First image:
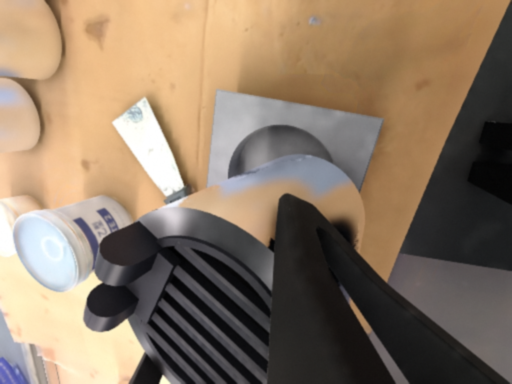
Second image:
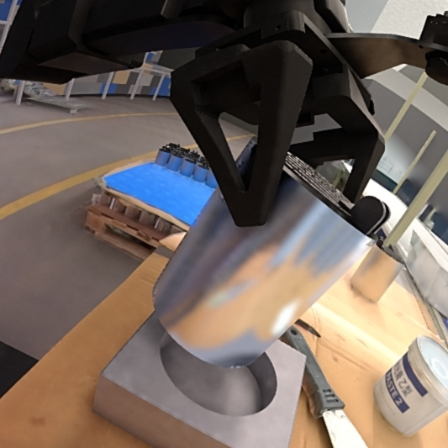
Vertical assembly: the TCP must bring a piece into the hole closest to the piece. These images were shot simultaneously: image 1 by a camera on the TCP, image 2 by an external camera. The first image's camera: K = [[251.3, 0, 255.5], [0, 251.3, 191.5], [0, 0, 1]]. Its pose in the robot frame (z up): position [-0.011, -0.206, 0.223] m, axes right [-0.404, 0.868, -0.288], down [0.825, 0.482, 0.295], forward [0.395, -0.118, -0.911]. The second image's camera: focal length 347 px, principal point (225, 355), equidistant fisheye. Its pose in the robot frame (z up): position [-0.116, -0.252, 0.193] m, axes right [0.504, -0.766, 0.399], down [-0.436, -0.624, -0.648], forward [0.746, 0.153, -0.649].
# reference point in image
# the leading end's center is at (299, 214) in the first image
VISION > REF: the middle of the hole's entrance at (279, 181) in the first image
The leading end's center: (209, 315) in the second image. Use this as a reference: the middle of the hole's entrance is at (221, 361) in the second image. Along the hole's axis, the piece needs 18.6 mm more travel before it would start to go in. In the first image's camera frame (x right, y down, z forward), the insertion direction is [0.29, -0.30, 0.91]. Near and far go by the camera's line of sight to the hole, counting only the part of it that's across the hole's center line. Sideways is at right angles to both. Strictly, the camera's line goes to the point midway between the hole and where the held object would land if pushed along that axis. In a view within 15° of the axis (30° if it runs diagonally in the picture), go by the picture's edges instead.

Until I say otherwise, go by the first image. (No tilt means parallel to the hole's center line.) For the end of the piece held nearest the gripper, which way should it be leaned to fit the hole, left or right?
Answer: right
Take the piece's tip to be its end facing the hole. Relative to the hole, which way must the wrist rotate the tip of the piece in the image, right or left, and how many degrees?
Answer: Left, 9 degrees
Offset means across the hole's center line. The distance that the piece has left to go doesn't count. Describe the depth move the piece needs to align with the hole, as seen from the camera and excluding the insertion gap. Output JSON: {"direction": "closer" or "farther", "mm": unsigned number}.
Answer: {"direction": "closer", "mm": 7.7}
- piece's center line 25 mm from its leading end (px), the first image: (287, 228)
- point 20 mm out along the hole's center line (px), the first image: (273, 189)
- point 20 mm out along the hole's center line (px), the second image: (234, 341)
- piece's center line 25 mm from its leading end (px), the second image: (230, 289)
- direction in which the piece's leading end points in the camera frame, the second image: [-0.54, 0.57, 0.62]
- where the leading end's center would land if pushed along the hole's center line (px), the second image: (199, 334)
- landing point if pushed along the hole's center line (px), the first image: (302, 205)
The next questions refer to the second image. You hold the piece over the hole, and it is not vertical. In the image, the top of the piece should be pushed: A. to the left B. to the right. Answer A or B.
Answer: A
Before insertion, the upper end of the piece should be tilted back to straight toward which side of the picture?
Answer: Left
